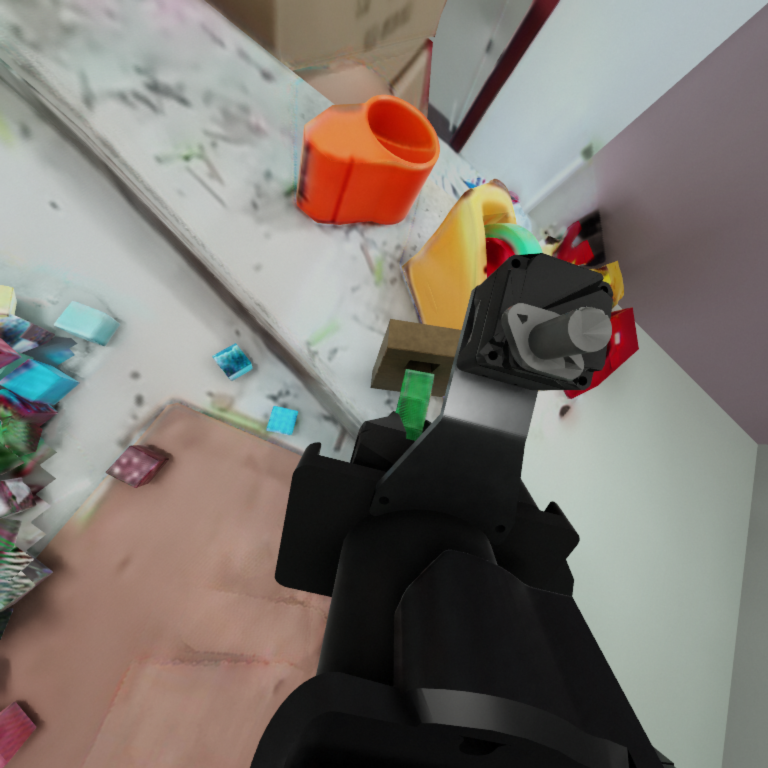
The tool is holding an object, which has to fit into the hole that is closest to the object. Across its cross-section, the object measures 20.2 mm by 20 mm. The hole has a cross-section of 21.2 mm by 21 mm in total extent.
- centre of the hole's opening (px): (421, 366)
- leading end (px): (420, 375)
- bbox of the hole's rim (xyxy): [403, 360, 440, 372]
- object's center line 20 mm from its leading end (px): (414, 401)
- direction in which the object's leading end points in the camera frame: [0.24, -0.94, 0.23]
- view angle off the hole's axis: 72°
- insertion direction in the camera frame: [0.10, -0.97, 0.23]
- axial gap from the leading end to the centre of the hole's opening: 3.8 mm
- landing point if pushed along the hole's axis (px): (420, 370)

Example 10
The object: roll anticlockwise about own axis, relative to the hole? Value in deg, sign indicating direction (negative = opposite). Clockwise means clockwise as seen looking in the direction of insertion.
16

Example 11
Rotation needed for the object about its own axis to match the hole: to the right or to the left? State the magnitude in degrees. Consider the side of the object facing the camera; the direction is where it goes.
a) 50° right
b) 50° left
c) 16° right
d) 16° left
c

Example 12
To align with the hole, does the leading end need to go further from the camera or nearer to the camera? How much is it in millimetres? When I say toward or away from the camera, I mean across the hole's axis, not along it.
Hard to tell from this view: probably between 17.0 mm nearer and 7.0 mm nearer. I'd look again from closer, or from another side.

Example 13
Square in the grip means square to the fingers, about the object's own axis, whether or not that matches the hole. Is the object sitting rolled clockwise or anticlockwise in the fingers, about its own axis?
anticlockwise

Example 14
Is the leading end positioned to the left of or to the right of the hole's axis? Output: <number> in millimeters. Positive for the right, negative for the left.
-0.3
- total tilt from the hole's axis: 8°
